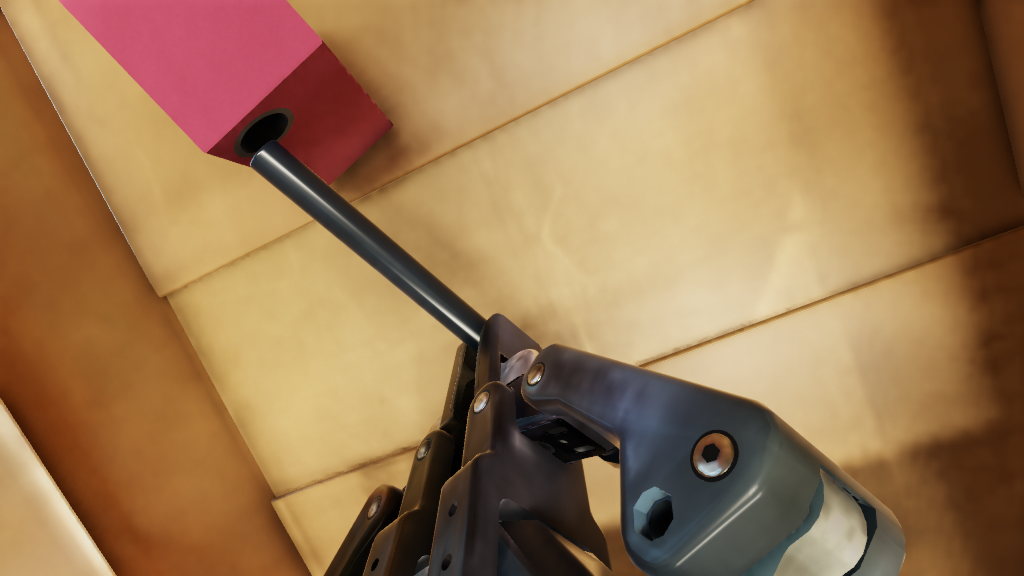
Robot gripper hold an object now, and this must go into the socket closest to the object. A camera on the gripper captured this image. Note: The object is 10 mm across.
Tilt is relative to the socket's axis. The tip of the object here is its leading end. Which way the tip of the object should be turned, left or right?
It should be turned to the right.

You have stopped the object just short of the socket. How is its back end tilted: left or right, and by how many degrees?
Right, 7°

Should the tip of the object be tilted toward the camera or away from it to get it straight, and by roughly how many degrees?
Away from the camera, 9°

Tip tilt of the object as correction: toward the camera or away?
As correction, the tip should be tilted 9° away from the camera.

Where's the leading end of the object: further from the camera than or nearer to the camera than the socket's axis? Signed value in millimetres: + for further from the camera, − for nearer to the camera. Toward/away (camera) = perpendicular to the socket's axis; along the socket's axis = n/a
+2

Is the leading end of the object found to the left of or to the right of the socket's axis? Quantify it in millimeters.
Left, 4 mm

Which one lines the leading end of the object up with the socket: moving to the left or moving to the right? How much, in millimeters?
Right, 4 mm
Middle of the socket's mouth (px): (265, 133)
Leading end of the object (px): (262, 153)
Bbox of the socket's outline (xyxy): [240, 113, 288, 152]
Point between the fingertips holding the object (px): (500, 346)
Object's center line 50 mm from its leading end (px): (407, 274)
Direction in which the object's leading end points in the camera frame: [-0.72, -0.64, -0.25]
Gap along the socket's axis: 3 mm
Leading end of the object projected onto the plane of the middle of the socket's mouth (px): (255, 145)
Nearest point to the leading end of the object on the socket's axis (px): (272, 141)
